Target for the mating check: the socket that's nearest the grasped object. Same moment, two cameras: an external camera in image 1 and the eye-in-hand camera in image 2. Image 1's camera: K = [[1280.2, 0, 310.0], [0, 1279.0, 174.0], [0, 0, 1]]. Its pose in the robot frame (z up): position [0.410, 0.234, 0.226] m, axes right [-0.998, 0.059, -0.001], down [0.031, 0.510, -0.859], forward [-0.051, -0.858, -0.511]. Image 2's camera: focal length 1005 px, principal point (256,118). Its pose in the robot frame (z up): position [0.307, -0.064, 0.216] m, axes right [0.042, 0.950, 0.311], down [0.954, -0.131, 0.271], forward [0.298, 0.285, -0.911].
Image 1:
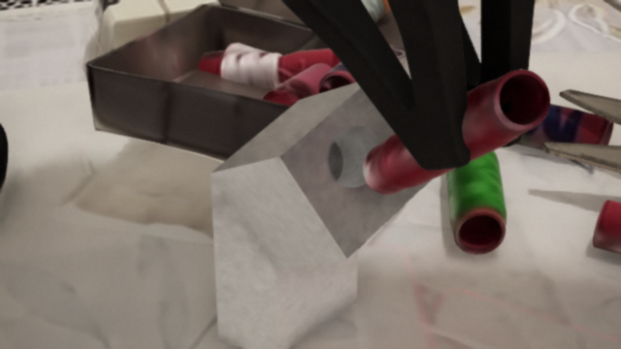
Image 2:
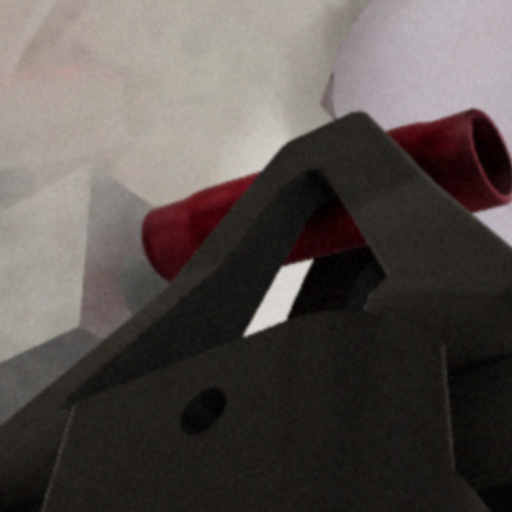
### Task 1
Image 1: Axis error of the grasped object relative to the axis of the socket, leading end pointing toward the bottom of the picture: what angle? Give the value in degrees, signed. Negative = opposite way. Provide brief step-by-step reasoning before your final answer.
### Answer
Leading end at (387,168)
50 mm back along its center line: (503,109)
If it were straight, that would be at (527,141)
The difference has a component of 36.2 px toward the top of the picture
At about 4.76 px/mm, that's 36.2 / 4.76 = 7.6 mm
Its tail end leans asin(7.6 / 50) = 9° that way, so its leading end points toward the bottom of the picture
Final answer: +9
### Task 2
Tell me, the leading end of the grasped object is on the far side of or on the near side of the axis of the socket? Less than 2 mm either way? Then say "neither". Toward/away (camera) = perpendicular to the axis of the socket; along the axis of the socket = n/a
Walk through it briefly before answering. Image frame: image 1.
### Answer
Image 1: leading end at (387,168), socket at (355,156)
Image 2: leading end at (170,247), socket at (155,297)
Let g be the gap along the axis, d the offset away from image 1's camera, and s the offset downward in image 1
s ≈ 4.5 mm
In image 1 it looks 7.1 mm out along the axis: 0.58 g + 0.81 d - 0.01 s = 7.1
In image 2 it looks 5.5 mm out along the axis: 0.82 g - 0.24 d + 0.52 s = 5.5
Solving: g = 5.3 mm, d = 5.0 mm
Final answer: far side
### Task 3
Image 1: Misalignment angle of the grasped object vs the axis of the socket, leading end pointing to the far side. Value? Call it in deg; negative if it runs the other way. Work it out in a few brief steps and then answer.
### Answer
If it were straight, the grasped object would be seen about 37° from end-on
It's seen about 33° from end-on
Its tail end leans 37 - 33 = 4° to the near side, so its leading end points to the far side
Final answer: +4
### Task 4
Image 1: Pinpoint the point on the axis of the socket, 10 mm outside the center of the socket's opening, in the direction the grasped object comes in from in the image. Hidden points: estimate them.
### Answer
(379,151)
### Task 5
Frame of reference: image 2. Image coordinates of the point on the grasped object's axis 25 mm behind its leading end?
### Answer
(295,211)
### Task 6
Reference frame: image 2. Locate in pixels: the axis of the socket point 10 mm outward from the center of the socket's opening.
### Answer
(202,276)
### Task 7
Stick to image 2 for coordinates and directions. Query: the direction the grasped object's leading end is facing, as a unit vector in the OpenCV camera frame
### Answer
[-0.80, 0.28, 0.53]
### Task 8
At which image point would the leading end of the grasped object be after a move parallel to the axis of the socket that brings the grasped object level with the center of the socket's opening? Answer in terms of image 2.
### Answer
(146,259)
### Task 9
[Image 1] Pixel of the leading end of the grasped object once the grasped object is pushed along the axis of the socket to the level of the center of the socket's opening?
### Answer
(375,171)
